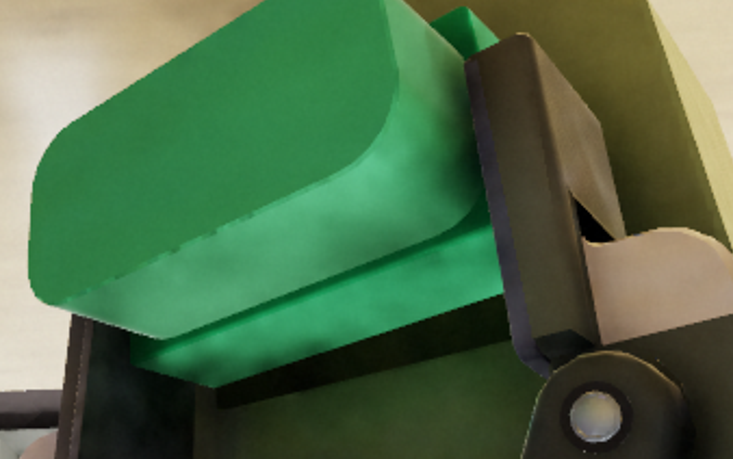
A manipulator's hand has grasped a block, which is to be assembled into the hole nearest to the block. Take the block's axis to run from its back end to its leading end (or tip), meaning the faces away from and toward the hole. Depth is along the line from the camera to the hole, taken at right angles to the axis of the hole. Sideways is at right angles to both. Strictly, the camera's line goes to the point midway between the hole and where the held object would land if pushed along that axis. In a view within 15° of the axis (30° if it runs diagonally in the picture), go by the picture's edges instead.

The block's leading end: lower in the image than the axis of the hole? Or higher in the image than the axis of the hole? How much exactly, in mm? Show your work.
Leading end at (358, 239), hole at (372, 267)
Gap along the axis ≈ 4.4 mm
Pushed straight in, it lands at (373, 248)
Its miss has a component of 17.8 px up in the image
Scale that way ≈ 6.41 px/mm
Offset = 17.8 / 6.41 = 2.8 mm
Answer: higher, 2.8 mm
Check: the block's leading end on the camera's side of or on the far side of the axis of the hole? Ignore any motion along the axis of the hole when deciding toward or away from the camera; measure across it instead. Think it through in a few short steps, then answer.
Leading end at (358, 239), hole at (372, 267)
Gap along the axis ≈ 4.4 mm
Pushed straight in, it lands at (373, 248)
Its miss has a component of 8.5 px away from the camera
Scale that way ≈ 5.22 px/mm
Offset = 8.5 / 5.22 = 1.6 mm
Answer: far side
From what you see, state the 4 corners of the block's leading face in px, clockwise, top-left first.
(201, 221), (527, 65), (587, 265), (210, 389)
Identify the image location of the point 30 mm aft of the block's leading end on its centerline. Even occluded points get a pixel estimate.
(229, 170)
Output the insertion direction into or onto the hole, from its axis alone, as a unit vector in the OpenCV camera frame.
[0.64, 0.36, 0.68]
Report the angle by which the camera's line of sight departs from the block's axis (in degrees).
39 deg
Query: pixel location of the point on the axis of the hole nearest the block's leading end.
(356, 259)
